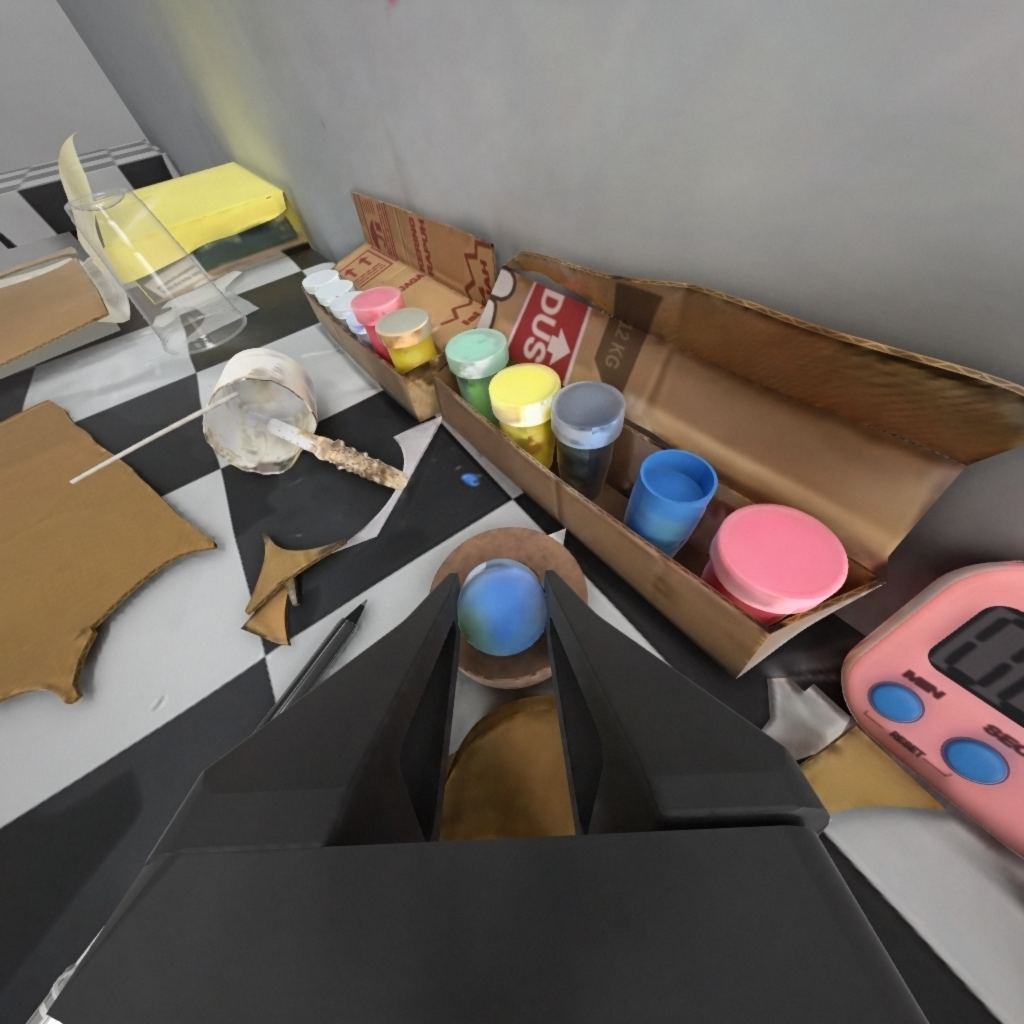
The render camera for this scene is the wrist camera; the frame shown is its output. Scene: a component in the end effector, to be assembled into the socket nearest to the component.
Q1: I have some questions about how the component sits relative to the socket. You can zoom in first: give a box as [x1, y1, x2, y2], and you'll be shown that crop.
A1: [380, 500, 590, 710]
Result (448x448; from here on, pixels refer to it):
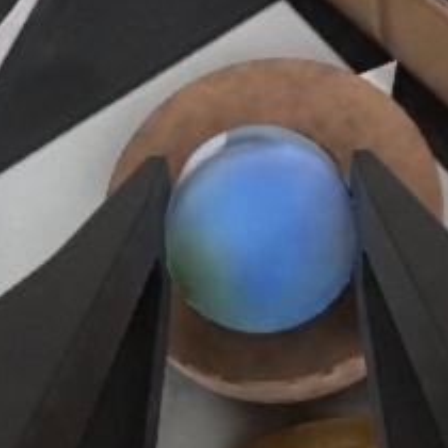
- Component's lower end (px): x=259, y=213
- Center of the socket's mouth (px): x=269, y=199
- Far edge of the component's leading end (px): x=228, y=130
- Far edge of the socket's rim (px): x=246, y=131
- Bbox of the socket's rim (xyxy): [189, 127, 350, 281]
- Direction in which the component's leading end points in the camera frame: [-0.06, -0.05, 1.00]
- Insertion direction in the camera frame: [0.11, 0.58, 0.81]
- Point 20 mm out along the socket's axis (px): x=254, y=150
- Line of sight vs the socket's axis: 24°
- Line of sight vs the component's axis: 17°
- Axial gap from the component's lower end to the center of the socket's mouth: 14.0 mm
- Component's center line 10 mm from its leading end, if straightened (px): x=250, y=188
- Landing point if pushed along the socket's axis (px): x=270, y=243
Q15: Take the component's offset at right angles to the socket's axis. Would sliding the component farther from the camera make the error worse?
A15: No
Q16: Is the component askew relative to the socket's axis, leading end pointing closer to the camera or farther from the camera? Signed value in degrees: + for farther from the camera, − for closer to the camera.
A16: 40
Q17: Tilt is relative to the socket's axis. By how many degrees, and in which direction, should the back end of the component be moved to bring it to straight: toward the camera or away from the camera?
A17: 40°, away from the camera
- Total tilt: 40°
